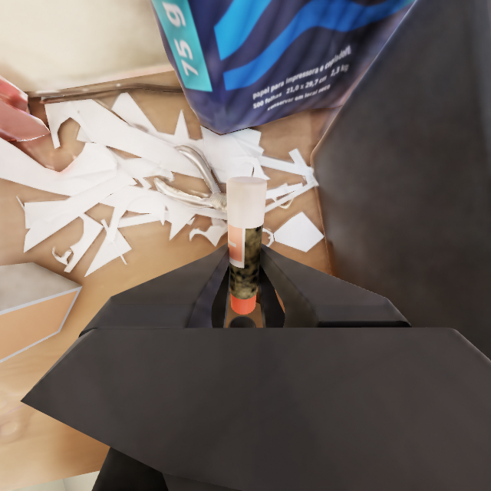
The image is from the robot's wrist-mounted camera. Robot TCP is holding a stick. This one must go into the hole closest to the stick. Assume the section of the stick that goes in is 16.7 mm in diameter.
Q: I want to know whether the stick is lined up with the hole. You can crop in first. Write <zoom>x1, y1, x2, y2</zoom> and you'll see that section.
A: <zoom>170, 240, 340, 410</zoom>
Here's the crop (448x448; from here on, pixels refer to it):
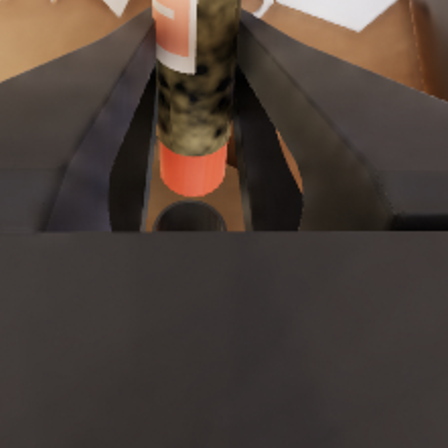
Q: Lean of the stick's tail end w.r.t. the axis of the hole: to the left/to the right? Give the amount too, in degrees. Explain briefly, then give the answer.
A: Leading end at [192, 171]
30 mm back along its center line: [195, 80]
If it were straight, that would be at [195, 81]
The difference has a component of 0.1 px to the right
At about 4.39 px/mm, that's 0.1 / 4.39 = 0.0 mm
Its tail end leans asin(0.0 / 30) = 0° that way
Final answer: 0 deg
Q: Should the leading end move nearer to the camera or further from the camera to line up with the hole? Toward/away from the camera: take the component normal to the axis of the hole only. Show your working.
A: Leading end at [192, 171], hole at [189, 232]
Gap along the axis ≈ 29.4 mm
Pushed straight in, it lands at [190, 239]
Its miss has a component of 7.2 px nearer to the camera
Scale that way ≈ 3.14 px/mm
Offset = 7.2 / 3.14 = 2.3 mm
Final answer: Further
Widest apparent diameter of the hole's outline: 68 px
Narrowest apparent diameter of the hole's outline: 63 px
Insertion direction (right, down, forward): [-0.03, 0.86, 0.51]
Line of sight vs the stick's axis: 40 deg
